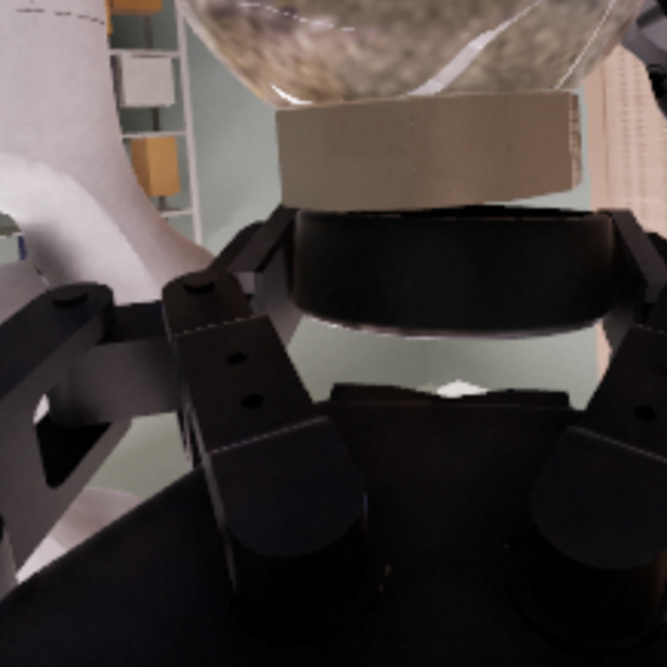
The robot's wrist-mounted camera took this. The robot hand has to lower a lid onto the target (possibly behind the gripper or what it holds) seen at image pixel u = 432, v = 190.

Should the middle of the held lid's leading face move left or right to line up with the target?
Left

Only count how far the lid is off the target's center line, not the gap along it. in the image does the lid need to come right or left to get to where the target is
left

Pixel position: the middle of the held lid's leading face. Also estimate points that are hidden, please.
(453, 209)

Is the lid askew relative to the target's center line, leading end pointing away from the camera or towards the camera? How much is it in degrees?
Away, 4.6 deg

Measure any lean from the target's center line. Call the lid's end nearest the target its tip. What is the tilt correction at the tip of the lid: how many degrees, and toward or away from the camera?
4.6° toward the camera

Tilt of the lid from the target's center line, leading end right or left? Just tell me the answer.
Right

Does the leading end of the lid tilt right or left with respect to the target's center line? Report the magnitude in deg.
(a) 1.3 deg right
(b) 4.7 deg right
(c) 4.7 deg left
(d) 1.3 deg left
b

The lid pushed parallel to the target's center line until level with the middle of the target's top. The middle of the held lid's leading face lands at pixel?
(452, 184)

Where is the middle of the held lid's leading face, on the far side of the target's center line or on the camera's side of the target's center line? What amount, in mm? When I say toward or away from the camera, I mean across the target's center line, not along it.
Can't tell exactly from this view: somewhere between 4.0 mm to the camera's side and 22.0 mm to the far side. I'd look again from closer, or from another side.

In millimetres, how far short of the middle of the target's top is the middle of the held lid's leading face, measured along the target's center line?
5.3 mm

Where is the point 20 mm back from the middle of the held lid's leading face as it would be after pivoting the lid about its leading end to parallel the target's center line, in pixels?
(459, 302)
